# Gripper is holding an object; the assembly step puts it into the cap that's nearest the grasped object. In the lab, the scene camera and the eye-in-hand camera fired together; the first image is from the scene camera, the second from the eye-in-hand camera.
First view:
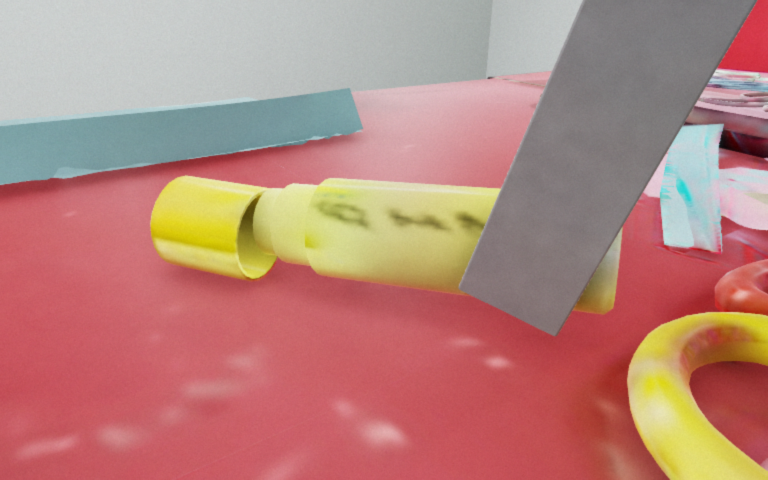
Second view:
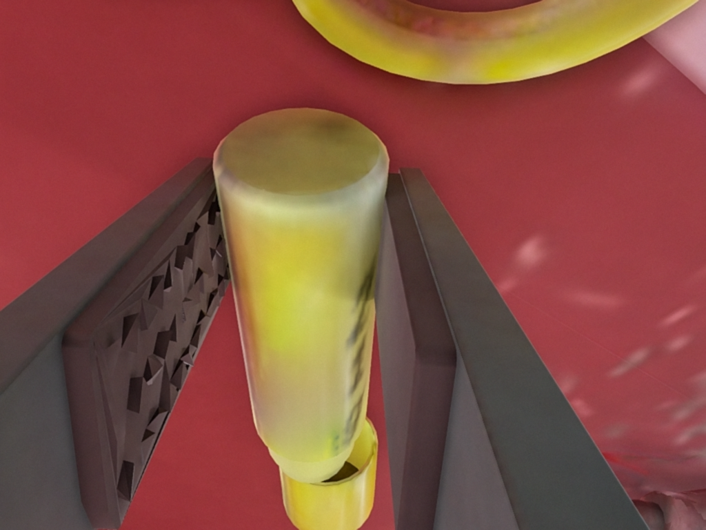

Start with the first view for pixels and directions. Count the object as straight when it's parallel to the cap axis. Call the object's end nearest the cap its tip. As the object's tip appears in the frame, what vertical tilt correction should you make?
Tip tilted up
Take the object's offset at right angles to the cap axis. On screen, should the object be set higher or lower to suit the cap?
lower
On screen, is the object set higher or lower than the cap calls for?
higher
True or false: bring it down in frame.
True
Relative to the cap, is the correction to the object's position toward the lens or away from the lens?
Toward the lens
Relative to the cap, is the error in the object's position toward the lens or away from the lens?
Away from the lens
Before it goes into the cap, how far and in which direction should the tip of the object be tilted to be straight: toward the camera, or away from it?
3° toward the camera
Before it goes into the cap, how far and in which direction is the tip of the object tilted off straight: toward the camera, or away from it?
3° away from the camera
